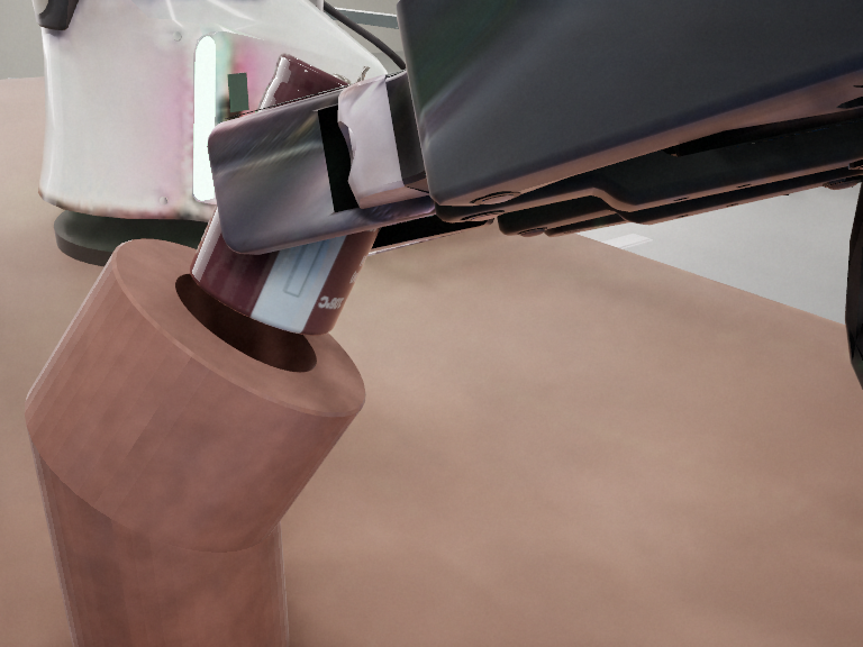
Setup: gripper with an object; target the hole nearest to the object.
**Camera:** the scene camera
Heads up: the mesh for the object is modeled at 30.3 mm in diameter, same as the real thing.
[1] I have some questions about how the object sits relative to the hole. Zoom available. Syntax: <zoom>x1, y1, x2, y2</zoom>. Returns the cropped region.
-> <zoom>90, 20, 510, 440</zoom>
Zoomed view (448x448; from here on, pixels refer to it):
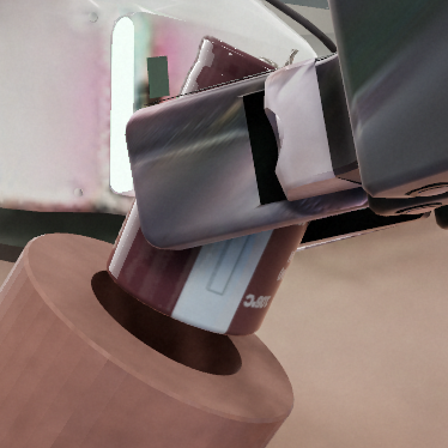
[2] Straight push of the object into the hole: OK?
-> No. Swing the object's tail end 9 deg right and 3 deg closer to the camera, pivoting on its leading end. Then push it straight in.
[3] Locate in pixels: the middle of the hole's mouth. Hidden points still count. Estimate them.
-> [169, 321]
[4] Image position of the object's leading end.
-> [182, 299]
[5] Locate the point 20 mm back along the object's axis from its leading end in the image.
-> [226, 202]
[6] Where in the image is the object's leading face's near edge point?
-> [169, 318]
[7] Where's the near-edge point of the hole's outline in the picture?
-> [151, 348]
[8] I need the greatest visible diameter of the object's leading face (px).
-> 166
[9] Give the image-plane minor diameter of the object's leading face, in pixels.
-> 43
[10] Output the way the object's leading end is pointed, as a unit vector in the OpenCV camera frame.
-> [-0.44, 0.88, 0.20]
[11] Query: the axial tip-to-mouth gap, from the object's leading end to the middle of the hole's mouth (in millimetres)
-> 5.1
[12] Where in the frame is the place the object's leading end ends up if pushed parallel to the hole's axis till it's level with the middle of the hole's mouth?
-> [168, 321]
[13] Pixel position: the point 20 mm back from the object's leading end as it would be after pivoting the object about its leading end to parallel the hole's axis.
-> [241, 211]
